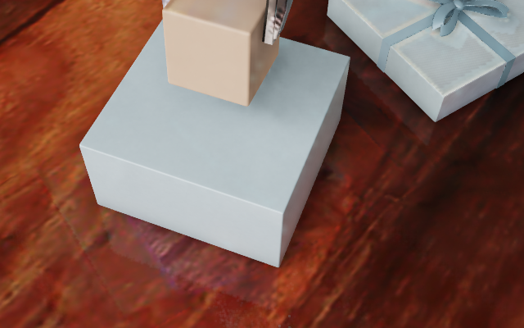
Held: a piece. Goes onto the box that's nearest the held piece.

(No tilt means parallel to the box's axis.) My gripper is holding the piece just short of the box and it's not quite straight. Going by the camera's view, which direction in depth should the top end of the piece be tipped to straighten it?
Toward the camera

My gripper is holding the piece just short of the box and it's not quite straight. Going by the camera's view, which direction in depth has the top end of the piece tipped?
Away from the camera

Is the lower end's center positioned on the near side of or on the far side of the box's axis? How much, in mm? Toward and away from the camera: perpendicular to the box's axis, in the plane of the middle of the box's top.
0.4 mm to the near side

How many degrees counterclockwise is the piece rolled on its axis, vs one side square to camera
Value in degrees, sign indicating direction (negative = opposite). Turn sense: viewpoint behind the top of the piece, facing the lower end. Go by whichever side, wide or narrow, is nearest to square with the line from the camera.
-23

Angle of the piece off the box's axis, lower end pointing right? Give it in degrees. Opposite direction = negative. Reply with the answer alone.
-1
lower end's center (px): x=224, y=68
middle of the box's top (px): x=221, y=98
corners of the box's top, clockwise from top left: x=170, y=5, x=350, y=56, x=284, y=213, x=78, y=145
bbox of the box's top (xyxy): [78, 5, 350, 213]
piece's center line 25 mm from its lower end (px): x=224, y=39
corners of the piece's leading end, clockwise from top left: x=203, y=33, x=279, y=54, x=248, y=108, x=167, y=84
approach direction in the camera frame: [-0.02, 0.58, 0.82]
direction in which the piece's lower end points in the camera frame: [-0.04, 0.65, 0.76]
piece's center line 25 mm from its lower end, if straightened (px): x=223, y=41
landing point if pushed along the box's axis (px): x=225, y=98
